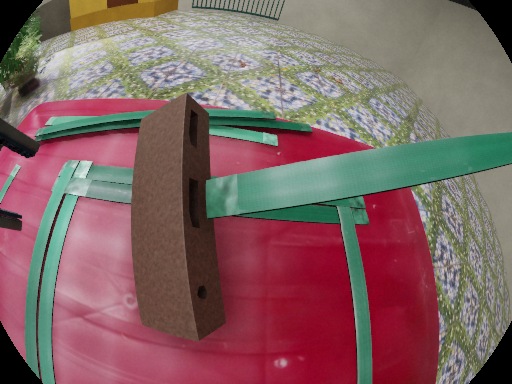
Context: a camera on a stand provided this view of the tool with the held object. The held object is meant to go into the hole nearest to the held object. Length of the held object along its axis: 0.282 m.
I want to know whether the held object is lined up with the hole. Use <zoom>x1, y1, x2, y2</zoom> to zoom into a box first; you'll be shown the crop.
<zoom>150, 100, 340, 290</zoom>
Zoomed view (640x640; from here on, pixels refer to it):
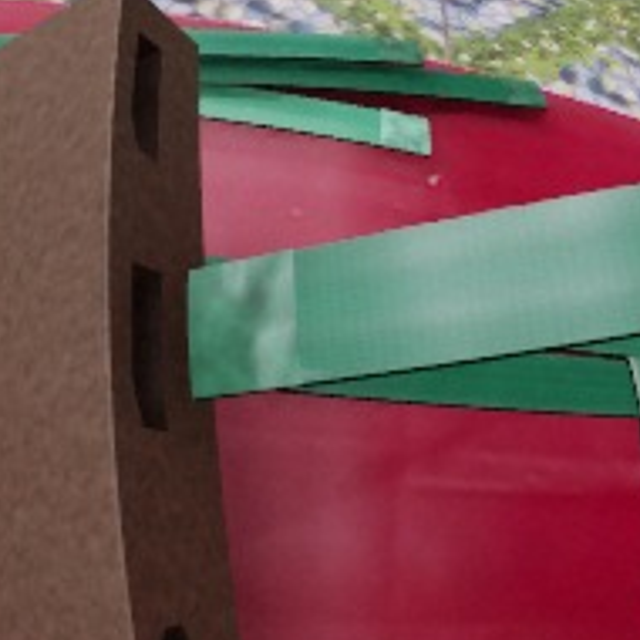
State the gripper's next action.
Tilt the held object's rear end 3° up in the image, pivoting on its leading end. Then push it straight in.
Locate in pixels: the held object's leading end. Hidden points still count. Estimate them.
[191, 334]
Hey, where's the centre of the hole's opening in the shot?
[147, 345]
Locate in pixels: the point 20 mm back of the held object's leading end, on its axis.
[349, 306]
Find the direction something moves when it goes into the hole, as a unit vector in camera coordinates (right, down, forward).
[-0.93, 0.21, 0.32]
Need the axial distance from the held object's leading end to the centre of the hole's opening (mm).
6.6
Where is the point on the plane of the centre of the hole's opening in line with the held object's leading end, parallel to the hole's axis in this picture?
[148, 344]
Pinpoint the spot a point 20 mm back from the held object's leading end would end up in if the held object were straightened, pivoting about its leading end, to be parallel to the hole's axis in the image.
[346, 297]
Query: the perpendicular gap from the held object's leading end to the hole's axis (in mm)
0.2
